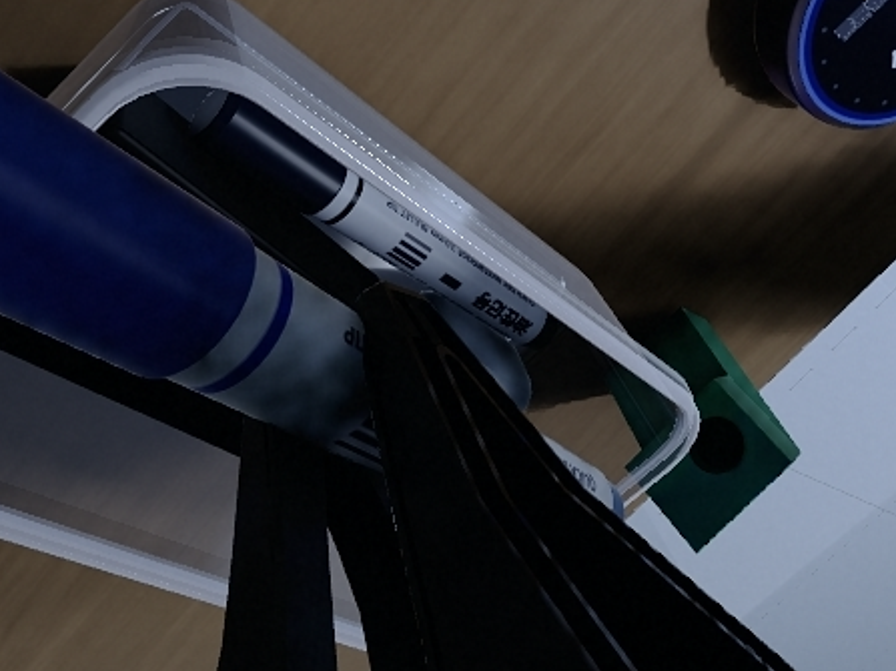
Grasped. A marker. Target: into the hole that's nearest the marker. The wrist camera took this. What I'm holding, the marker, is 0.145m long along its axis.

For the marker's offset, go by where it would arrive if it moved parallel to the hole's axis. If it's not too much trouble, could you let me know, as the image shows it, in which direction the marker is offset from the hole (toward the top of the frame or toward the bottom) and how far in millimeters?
Toward the bottom of the frame, 1.3 mm

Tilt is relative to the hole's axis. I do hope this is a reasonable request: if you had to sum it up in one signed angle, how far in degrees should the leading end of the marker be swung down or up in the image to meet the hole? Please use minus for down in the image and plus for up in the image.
+21°

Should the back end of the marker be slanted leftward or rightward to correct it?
It should be slanted rightward.

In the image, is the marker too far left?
Yes

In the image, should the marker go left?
No
